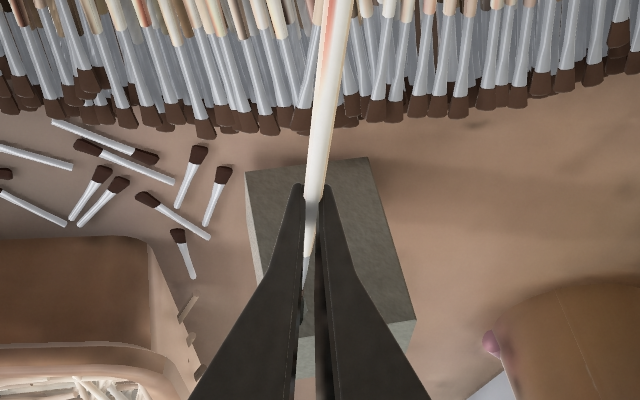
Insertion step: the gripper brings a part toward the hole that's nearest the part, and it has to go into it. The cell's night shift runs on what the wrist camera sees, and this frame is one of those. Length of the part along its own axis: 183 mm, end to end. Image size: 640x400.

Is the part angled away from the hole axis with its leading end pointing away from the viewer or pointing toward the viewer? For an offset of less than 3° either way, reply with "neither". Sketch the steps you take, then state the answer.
Leading end at (300, 292)
50 mm back along its center line: (307, 240)
If it were straight, that would be at (305, 204)
The difference has a component of 33.7 px toward the viewer
At about 3.09 px/mm, that's 33.7 / 3.09 = 10.9 mm
Its back end leans asin(10.9 / 50) = 13° that way, so its leading end points away from the viewer
So: away
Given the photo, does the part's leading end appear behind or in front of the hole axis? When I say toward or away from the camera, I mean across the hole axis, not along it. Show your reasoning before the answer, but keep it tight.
Leading end at (300, 292), hole at (297, 311)
Gap along the axis ≈ 8.2 mm
Pushed straight in, it lands at (299, 304)
Its miss has a component of 6.8 px away from the viewer
Scale that way ≈ 2.69 px/mm
Offset = 6.8 / 2.69 = 2.5 mm
So: behind
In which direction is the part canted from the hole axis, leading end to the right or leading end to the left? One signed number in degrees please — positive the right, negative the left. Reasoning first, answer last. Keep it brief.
Leading end at (300, 292)
50 mm back along its center line: (307, 240)
If it were straight, that would be at (305, 204)
The difference has a component of 3.5 px to the right
At about 3.72 px/mm, that's 3.5 / 3.72 = 0.9 mm
Its back end leans asin(0.9 / 50) = 1° that way, so its leading end points to the left
So: -1
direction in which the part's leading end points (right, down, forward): [-0.06, 0.39, 0.92]
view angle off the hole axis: 27°
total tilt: 13°
